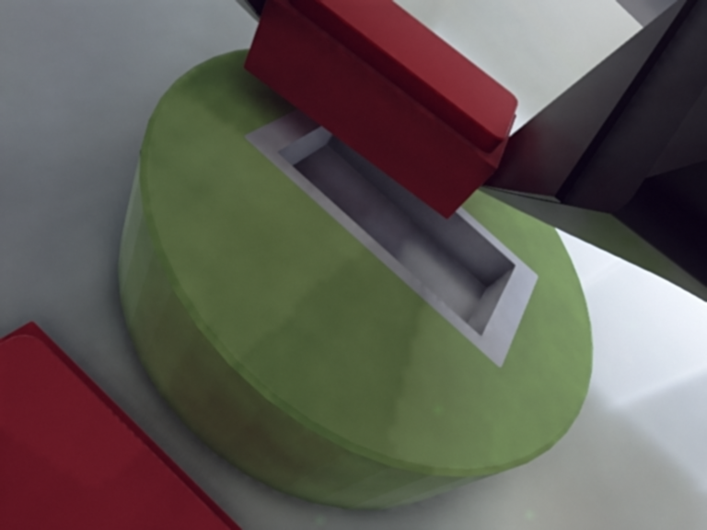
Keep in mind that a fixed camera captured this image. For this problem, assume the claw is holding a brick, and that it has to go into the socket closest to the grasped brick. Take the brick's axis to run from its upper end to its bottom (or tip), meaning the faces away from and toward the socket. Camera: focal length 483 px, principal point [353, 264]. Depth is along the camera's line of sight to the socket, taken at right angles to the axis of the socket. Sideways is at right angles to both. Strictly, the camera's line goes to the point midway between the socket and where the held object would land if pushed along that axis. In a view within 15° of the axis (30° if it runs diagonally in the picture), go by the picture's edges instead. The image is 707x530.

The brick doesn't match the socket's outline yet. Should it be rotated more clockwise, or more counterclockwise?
It should be rotated more clockwise.

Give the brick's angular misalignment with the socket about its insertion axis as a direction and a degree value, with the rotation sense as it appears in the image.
anticlockwise 8 deg

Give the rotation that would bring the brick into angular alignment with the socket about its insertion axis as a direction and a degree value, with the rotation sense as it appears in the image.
clockwise 8 deg

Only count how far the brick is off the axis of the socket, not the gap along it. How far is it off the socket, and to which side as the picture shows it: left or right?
22.7 mm to the left

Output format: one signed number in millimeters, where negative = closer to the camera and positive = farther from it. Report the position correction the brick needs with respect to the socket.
-17.4
